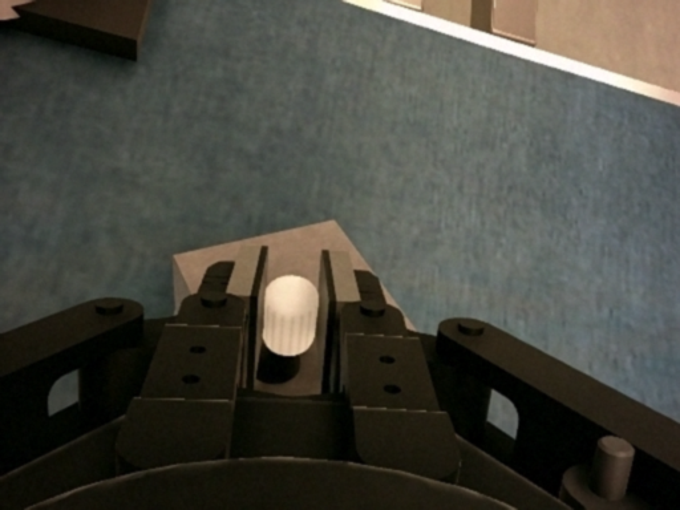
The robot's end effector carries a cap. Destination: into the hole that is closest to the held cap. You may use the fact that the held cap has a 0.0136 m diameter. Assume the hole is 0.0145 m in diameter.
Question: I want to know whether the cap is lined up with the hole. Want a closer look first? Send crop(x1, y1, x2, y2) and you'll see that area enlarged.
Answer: crop(180, 270, 370, 460)
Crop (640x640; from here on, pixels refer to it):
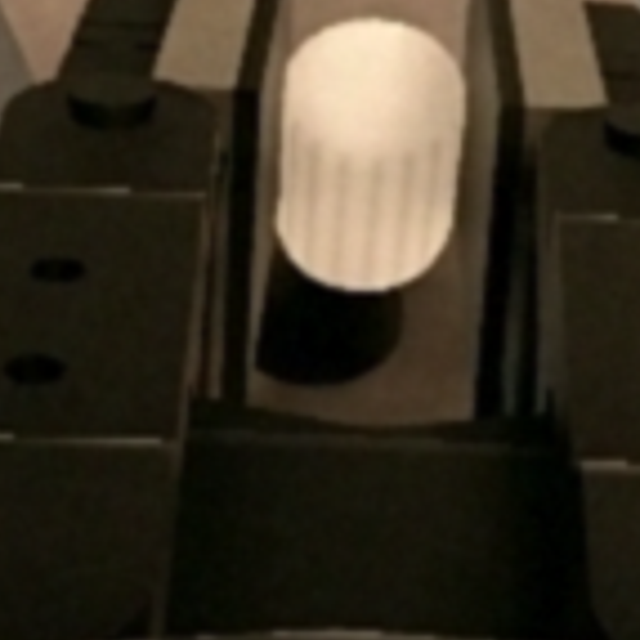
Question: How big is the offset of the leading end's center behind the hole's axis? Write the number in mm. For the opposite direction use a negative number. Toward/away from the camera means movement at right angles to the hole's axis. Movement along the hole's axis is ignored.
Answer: 4.1
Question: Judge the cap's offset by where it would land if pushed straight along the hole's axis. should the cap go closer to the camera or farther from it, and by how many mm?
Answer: closer to the camera, 4.1 mm
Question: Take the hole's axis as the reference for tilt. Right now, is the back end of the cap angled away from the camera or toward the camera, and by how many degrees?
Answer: Toward the camera, 7 degrees
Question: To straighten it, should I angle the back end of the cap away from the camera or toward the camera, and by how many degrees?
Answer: Away from the camera, 7 degrees
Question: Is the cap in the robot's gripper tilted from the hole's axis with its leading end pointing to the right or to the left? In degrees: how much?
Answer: 0 deg
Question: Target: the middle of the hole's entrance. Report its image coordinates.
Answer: [313, 312]
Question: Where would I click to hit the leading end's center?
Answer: [362, 227]
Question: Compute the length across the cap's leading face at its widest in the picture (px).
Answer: 173
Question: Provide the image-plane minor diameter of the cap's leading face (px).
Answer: 140
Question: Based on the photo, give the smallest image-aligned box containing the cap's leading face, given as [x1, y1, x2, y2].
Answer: [275, 158, 448, 299]
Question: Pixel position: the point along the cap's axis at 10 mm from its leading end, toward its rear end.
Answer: [368, 149]
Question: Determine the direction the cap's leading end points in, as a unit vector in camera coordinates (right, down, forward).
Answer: [-0.10, 0.67, 0.73]
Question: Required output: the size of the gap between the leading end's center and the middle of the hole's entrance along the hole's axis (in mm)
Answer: 5.8
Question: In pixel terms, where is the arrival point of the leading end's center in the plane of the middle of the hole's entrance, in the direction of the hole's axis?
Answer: [357, 276]
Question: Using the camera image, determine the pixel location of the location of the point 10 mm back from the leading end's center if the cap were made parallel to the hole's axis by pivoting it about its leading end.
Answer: [370, 138]
